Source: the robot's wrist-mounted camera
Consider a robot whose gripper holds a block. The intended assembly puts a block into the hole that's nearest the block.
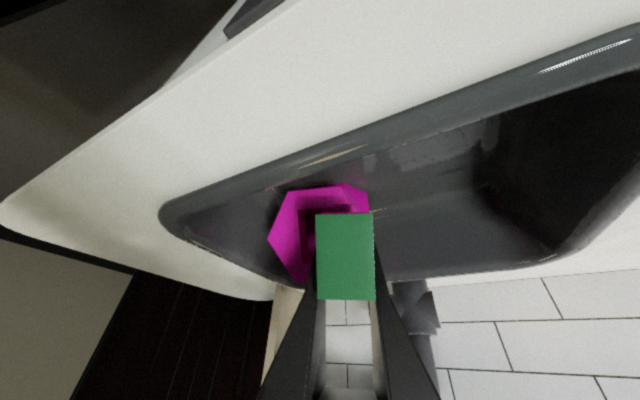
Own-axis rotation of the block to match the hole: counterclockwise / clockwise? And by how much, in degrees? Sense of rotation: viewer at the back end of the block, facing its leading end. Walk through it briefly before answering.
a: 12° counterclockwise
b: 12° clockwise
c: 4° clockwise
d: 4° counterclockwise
Across its leading end, its midline runs from [324, 243] to [367, 243]
Matched to the hole, that would run from [324, 245] to [367, 242]
So it's rolled about 4° clockwise
Final answer: d

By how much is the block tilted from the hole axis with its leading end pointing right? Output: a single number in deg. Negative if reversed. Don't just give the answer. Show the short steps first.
Leading end at [345, 243]
30 mm back along its center line: [344, 253]
If it were straight, that would be at [341, 254]
The difference has a component of 3.3 px right
At about 2.11 px/mm, that's 3.3 / 2.11 = 1.6 mm
Its back end leans asin(1.6 / 30) = 3° that way, so its leading end points left
Final answer: -3
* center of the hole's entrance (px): [317, 235]
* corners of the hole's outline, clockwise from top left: [297, 210], [333, 206], [338, 261], [302, 263]
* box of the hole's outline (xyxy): [297, 206, 338, 263]
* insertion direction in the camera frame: [0.18, 0.02, 0.98]

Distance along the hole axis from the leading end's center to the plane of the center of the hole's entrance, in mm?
Can't tell exactly from nearly end-on: about 9 to 26 mm. A side view would help.
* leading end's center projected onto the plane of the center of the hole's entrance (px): [347, 238]
